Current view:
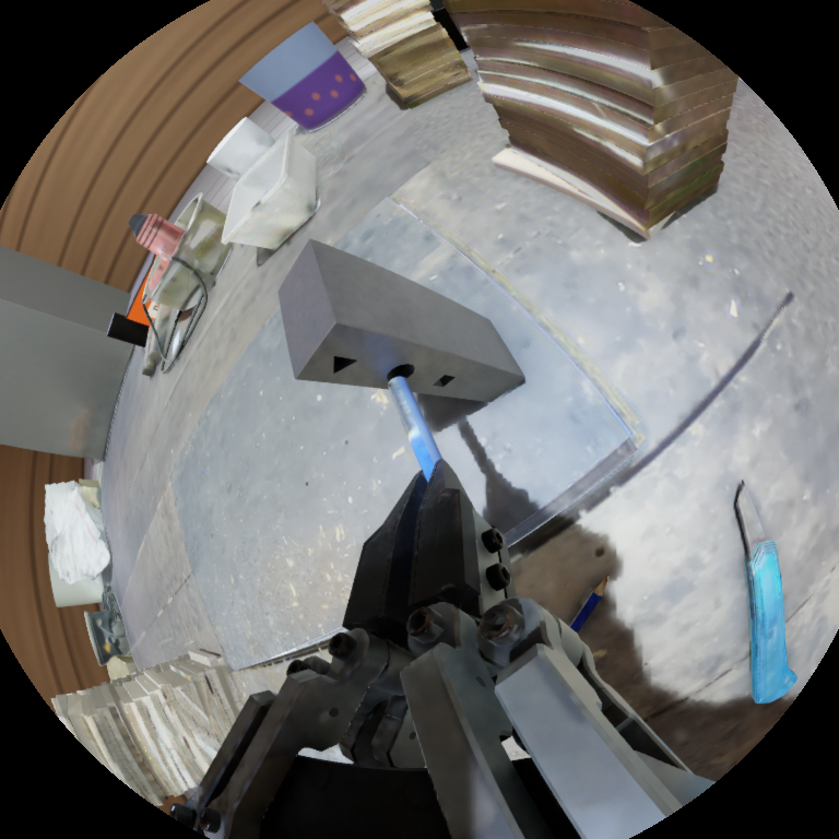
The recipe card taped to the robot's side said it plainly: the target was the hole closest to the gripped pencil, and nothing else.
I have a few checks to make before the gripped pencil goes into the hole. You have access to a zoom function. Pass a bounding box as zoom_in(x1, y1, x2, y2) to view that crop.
zoom_in(340, 350, 450, 460)
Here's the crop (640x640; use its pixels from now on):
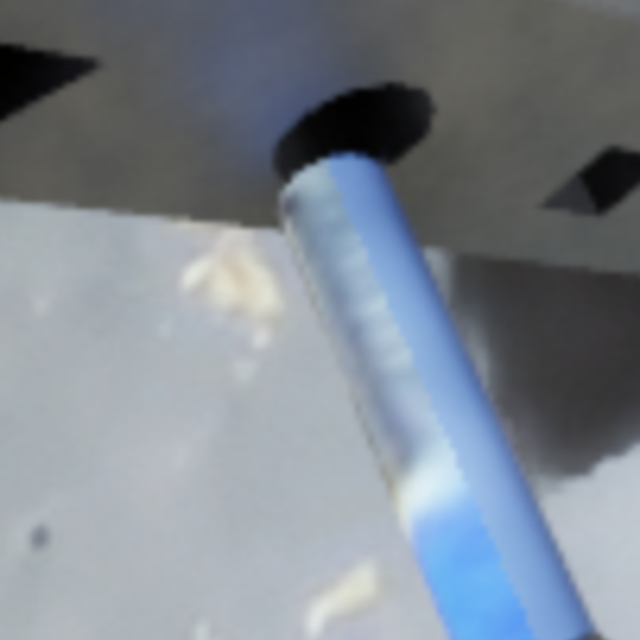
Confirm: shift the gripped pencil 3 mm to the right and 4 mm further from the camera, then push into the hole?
Not yet. That move goes the wrong way. Swing the gripped pencil's back end 14 degrees further from the camera, pivoting on its leading end. Move the gripped pencil 3 mm to the right and 4 mm nearer to the camera. Then guide it straight in.
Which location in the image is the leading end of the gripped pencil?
(333, 198)
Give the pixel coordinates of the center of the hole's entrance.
(354, 137)
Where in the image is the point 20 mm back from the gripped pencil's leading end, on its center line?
(425, 411)
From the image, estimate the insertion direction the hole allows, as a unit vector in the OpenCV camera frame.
[-0.37, -0.86, 0.35]
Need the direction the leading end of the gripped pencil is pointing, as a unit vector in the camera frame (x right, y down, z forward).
[-0.34, -0.75, 0.56]
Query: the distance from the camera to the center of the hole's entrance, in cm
13.1 cm
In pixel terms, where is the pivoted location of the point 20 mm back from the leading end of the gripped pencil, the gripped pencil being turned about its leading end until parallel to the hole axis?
(436, 442)
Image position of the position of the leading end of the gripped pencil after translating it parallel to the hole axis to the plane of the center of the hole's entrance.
(325, 178)
